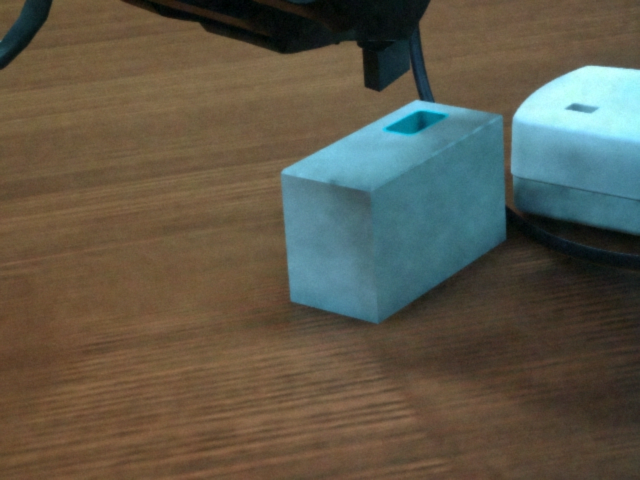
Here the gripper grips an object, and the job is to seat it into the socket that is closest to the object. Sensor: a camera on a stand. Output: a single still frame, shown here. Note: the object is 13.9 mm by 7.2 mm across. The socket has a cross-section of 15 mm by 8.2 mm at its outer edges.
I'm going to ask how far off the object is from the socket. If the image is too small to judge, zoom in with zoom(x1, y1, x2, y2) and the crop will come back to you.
zoom(310, 30, 480, 200)
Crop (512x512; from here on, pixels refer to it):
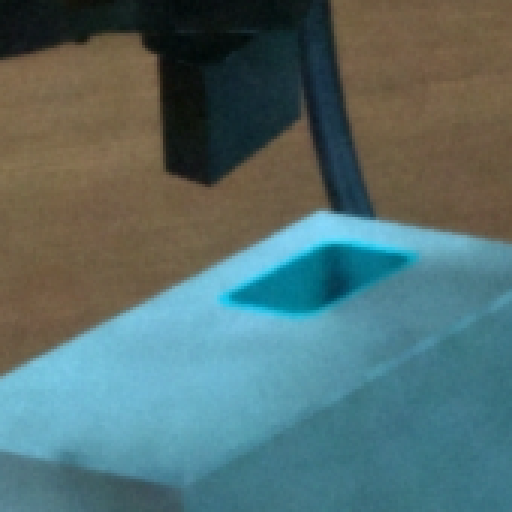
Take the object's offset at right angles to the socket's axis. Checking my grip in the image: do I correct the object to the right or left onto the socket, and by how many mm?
Right, 6.0 mm
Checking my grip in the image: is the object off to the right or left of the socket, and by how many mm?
Left, 6.0 mm
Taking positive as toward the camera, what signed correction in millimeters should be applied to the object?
-1.3 mm
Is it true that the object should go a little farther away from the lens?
Yes
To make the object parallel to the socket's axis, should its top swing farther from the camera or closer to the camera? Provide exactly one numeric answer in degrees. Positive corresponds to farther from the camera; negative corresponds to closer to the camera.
12
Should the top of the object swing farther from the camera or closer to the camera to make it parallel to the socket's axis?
Farther
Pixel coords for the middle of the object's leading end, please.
(233,144)
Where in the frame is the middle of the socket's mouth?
(318,278)
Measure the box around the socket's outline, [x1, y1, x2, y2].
[219, 241, 417, 316]
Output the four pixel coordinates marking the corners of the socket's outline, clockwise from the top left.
(219,299), (329,241), (417,256), (308,316)
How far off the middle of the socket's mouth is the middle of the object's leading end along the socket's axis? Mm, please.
11.5 mm
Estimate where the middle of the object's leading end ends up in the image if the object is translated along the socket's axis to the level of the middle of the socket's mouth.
(241,288)
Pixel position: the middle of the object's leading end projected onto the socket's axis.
(312,134)
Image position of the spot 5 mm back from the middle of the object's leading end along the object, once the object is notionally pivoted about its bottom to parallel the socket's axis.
(230,81)
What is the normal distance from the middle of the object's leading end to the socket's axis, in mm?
6.1
